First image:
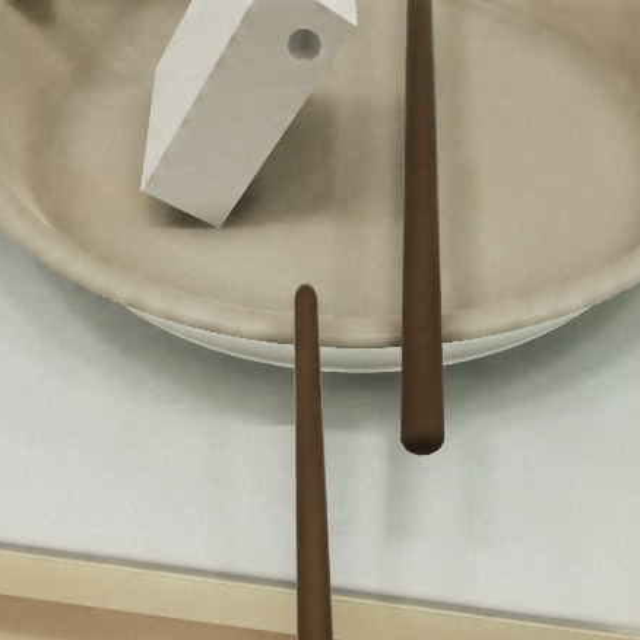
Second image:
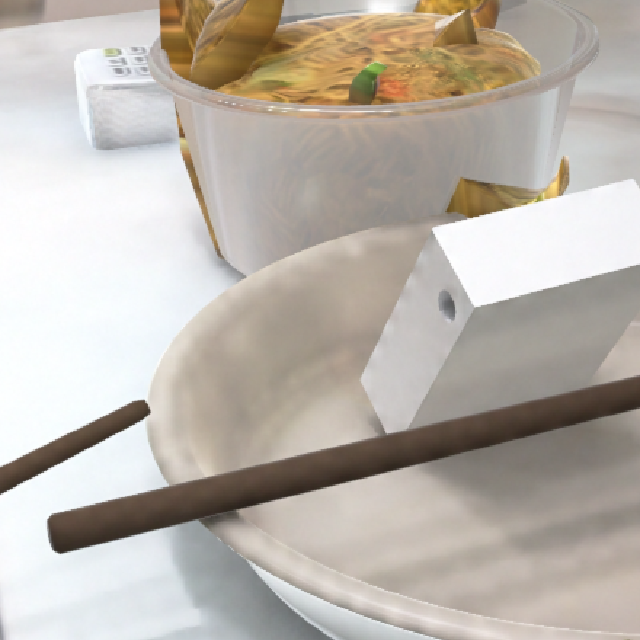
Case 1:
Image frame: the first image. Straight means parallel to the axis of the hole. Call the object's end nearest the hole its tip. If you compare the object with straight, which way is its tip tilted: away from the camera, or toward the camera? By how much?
Toward the camera, 13 degrees
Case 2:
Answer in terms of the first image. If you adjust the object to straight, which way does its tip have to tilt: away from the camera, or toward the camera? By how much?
Away from the camera, 13 degrees
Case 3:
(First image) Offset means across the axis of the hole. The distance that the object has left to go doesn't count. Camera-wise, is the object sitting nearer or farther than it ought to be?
farther
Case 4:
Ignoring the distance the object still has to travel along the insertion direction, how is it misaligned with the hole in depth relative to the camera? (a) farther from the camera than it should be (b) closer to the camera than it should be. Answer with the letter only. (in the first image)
a
